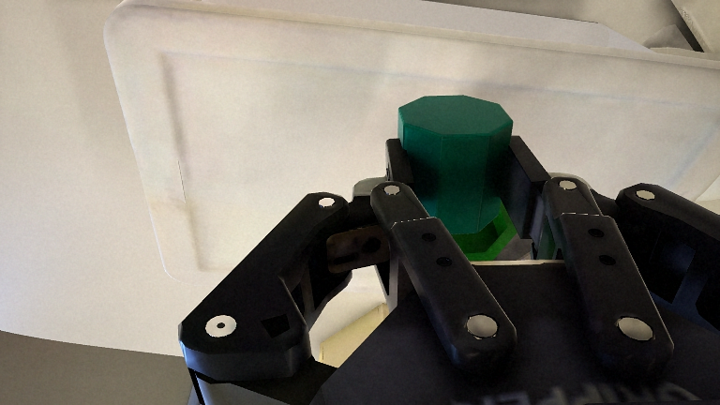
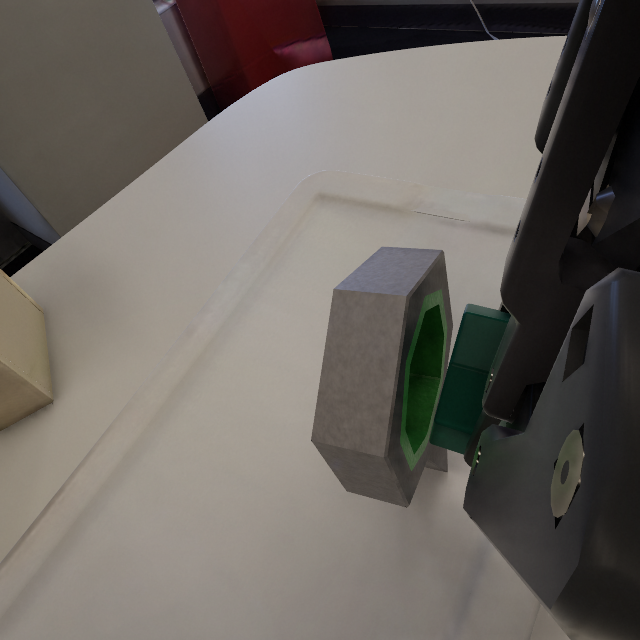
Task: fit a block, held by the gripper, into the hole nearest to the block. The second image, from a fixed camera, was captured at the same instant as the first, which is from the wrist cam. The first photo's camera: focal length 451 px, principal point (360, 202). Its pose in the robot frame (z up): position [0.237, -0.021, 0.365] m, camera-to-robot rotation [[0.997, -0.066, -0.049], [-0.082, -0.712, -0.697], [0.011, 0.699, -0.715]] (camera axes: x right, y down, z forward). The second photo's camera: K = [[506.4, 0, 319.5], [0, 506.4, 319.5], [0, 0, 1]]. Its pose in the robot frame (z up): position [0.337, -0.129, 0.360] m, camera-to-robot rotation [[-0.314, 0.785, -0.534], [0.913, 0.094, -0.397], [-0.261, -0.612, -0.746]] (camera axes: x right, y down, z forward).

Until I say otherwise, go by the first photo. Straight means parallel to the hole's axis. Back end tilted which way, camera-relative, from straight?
Away from the camera.
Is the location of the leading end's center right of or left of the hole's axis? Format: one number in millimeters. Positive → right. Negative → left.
-3.4
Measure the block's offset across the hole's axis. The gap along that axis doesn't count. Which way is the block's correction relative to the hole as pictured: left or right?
Right
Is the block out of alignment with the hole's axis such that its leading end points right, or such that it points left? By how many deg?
Right, 1.0°
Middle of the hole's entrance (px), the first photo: (453, 216)
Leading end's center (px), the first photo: (445, 207)
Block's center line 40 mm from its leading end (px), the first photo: (454, 112)
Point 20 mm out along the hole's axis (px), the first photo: (457, 179)
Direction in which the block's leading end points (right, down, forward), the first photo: [0.03, 0.84, 0.55]
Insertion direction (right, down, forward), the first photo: [0.06, 0.71, 0.70]
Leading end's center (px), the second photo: (447, 371)
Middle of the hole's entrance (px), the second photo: (427, 377)
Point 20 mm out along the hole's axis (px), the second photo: (503, 389)
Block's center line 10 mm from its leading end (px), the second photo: (483, 381)
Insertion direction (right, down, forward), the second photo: [-0.90, -0.11, 0.41]
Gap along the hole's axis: 4.8 mm
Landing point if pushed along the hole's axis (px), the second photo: (429, 368)
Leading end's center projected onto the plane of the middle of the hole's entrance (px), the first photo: (444, 215)
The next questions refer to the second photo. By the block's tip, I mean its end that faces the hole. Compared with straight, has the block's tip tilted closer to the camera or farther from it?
Closer to the camera.
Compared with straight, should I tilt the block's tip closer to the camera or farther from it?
Farther from the camera.
